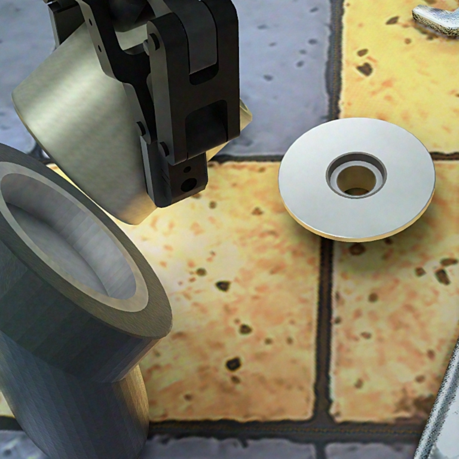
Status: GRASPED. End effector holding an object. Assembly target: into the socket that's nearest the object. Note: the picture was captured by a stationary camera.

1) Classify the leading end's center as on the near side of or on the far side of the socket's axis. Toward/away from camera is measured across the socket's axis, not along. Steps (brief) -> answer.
Leading end at [75, 159], socket at [70, 235]
Gap along the axis ≈ 28.7 mm
Pushed straight in, it lands at [26, 212]
Its miss has a component of 11.9 px to the near side
Scale that way ≈ 0.85 px/mm
Offset = 11.9 / 0.85 = 14.0 mm
Answer: near side

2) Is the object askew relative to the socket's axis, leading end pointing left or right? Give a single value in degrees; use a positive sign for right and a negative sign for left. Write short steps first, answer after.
Leading end at [75, 159]
20 mm back along its center line: [113, 123]
If it were straight, that would be at [109, 121]
The difference has a component of 4.0 px right
At about 2.68 px/mm, that's 4.0 / 2.68 = 1.5 mm
Its tail end leans asin(1.5 / 20) = 4° that way, so its leading end points left
Answer: -4

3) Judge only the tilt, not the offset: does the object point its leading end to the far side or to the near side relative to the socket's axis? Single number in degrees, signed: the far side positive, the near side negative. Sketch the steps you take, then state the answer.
Leading end at [75, 159]
20 mm back along its center line: [113, 123]
If it were straight, that would be at [109, 121]
The difference has a component of 1.2 px to the far side
At about 0.63 px/mm, that's 1.2 / 0.63 = 1.9 mm
Its tail end leans asin(1.9 / 20) = 5° that way, so its leading end points to the near side
Answer: -5

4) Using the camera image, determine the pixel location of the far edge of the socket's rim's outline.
[87, 214]

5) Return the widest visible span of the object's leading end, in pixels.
184 px

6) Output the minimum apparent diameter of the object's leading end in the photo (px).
34 px

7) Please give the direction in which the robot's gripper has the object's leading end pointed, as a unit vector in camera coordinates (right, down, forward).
[-0.73, 0.67, 0.13]
